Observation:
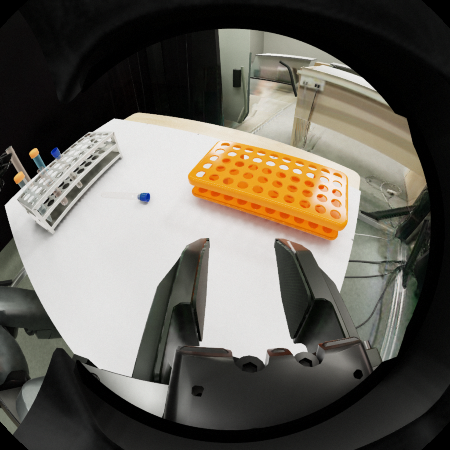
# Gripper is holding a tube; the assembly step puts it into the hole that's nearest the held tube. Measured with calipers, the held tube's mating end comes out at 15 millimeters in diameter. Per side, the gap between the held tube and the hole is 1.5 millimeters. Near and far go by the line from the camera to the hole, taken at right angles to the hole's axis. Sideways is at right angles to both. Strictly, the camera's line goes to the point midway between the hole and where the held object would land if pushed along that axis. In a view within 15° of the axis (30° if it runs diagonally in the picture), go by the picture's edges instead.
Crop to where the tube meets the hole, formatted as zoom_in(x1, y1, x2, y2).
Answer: zoom_in(10, 140, 110, 240)
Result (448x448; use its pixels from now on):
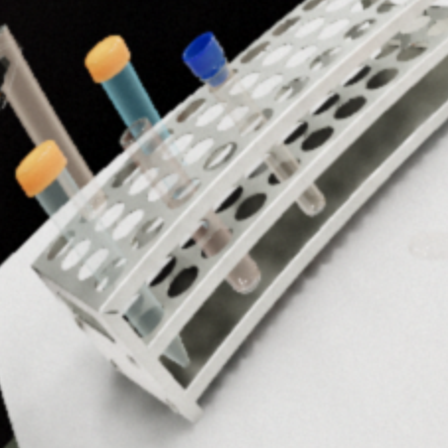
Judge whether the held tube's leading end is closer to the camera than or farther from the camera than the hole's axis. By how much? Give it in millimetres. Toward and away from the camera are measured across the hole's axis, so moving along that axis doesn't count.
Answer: Unclear from this view: probably between 2 mm farther and 14 mm farther. I'd look again from closer, or from another side.
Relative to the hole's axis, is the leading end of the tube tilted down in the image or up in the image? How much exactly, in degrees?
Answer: Down, 1.8 degrees
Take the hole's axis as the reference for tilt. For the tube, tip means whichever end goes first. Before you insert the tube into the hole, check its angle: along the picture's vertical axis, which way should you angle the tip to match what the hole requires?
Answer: Up
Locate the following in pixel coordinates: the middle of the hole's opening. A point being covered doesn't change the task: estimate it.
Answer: x=109, y=216
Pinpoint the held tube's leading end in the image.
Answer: x=99, y=214
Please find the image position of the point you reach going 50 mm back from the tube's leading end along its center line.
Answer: x=44, y=128
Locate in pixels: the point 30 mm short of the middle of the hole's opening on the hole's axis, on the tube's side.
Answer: x=75, y=167
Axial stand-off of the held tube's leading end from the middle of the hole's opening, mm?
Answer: 2 mm
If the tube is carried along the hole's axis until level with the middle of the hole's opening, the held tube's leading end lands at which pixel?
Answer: x=102, y=218
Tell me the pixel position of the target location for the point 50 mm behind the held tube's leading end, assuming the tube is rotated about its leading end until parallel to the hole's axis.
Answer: x=42, y=131
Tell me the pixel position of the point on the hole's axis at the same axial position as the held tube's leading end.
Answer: x=106, y=212
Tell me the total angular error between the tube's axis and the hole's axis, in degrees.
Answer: 1.9 degrees
